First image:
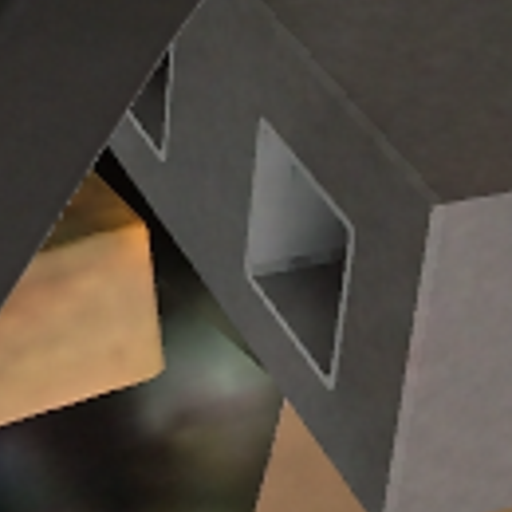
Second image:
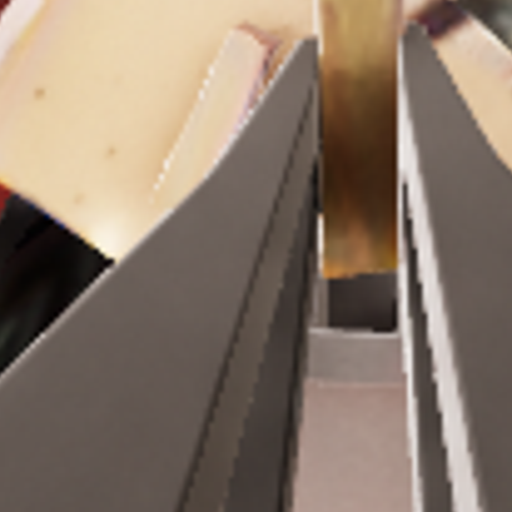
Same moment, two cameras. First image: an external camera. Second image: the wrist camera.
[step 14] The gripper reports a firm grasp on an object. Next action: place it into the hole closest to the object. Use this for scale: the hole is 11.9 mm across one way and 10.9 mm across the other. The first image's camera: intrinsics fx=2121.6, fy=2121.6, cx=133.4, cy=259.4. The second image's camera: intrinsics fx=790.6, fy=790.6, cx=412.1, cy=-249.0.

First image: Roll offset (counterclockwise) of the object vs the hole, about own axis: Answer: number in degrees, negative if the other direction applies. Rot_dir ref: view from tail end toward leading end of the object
9.9

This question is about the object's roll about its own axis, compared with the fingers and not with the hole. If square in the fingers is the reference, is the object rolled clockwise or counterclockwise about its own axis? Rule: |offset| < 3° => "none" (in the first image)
counterclockwise

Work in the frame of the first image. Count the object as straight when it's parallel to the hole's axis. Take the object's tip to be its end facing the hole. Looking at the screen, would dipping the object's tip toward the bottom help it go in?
Yes

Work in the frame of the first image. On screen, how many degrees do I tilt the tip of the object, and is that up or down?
5.8°, down
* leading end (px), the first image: (123, 262)
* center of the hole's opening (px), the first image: (296, 252)
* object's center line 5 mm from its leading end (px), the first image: (43, 285)
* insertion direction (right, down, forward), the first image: [0.93, -0.17, 0.33]
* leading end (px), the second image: (359, 246)
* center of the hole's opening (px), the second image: (358, 294)
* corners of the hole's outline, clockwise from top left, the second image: (323, 259), (400, 263), (396, 333), (313, 329)
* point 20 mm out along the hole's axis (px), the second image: (360, 188)
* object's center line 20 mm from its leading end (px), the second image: (359, 121)
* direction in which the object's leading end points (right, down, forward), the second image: [-0.01, 0.98, 0.19]
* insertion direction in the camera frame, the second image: [-0.03, 0.95, 0.30]
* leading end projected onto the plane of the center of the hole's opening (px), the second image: (358, 305)
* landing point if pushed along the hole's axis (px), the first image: (297, 230)
